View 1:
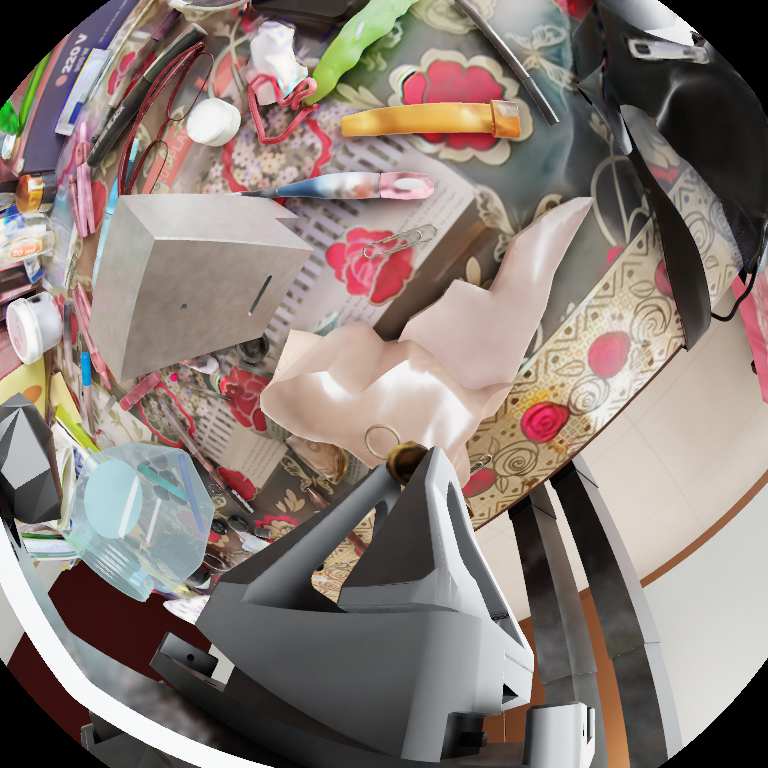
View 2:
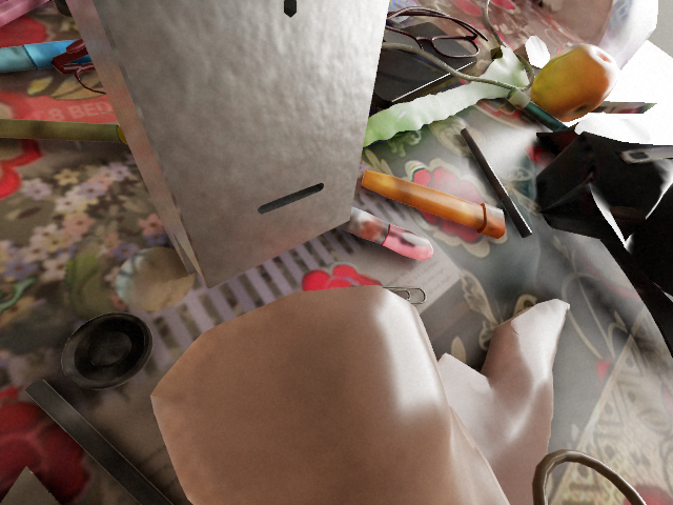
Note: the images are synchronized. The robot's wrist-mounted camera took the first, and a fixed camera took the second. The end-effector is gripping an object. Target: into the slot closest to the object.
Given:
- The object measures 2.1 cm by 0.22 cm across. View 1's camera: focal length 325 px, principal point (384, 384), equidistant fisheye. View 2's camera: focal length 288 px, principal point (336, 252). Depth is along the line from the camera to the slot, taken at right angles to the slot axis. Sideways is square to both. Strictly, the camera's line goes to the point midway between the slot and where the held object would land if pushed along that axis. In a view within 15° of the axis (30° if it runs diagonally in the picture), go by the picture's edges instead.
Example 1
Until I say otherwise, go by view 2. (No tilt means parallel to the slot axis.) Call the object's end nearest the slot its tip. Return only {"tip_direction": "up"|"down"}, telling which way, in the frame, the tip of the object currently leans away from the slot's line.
{"tip_direction": "down"}
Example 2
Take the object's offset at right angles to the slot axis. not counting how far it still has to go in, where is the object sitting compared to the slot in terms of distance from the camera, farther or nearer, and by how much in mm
nearer, 8.3 mm
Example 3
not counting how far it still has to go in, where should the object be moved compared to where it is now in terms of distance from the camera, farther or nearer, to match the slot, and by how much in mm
farther, 8.3 mm
